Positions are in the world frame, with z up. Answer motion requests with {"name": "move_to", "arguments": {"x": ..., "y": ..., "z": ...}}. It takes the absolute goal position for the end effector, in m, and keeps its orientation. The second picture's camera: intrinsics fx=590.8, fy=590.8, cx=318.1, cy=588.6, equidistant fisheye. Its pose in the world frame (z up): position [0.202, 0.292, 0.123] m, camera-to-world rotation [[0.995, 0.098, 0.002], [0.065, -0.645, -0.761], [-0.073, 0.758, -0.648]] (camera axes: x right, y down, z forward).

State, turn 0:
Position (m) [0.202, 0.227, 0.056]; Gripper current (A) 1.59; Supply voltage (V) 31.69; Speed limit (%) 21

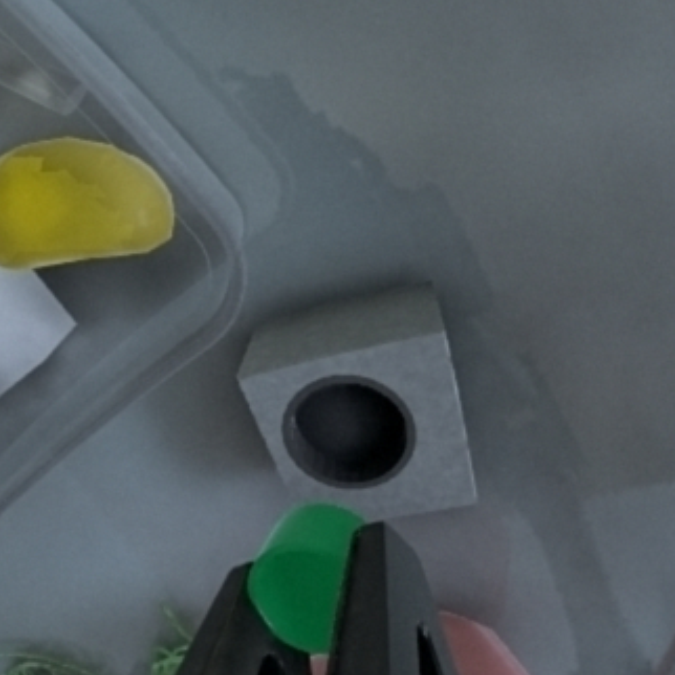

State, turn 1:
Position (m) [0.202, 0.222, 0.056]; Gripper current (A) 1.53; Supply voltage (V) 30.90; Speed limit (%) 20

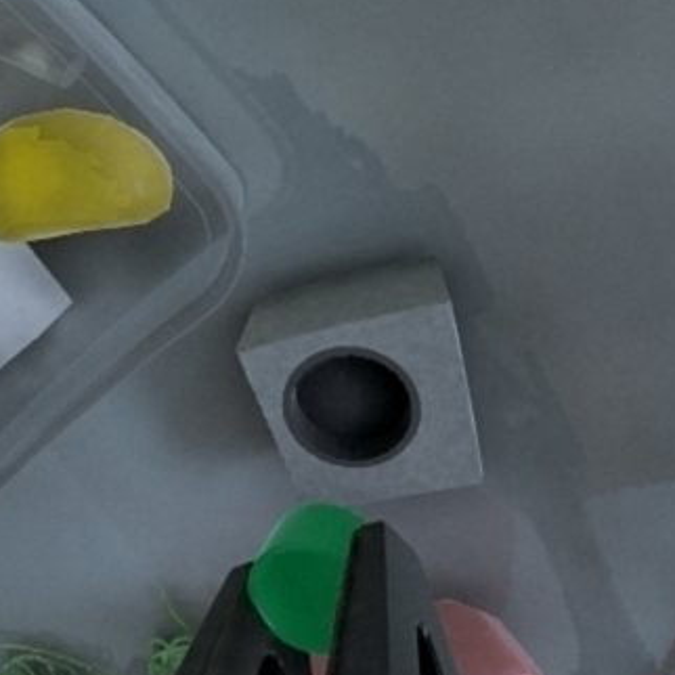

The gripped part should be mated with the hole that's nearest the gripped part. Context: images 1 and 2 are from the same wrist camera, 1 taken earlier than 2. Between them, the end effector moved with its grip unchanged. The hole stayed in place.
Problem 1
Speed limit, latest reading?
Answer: 20%
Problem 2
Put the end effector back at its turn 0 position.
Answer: {"name": "move_to", "arguments": {"x": 0.202, "y": 0.227, "z": 0.056}}
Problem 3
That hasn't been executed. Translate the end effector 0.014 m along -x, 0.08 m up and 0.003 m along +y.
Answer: {"name": "move_to", "arguments": {"x": 0.188, "y": 0.225, "z": 0.136}}
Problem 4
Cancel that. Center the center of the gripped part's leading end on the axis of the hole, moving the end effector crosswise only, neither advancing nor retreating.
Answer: {"name": "move_to", "arguments": {"x": 0.203, "y": 0.234, "z": 0.056}}
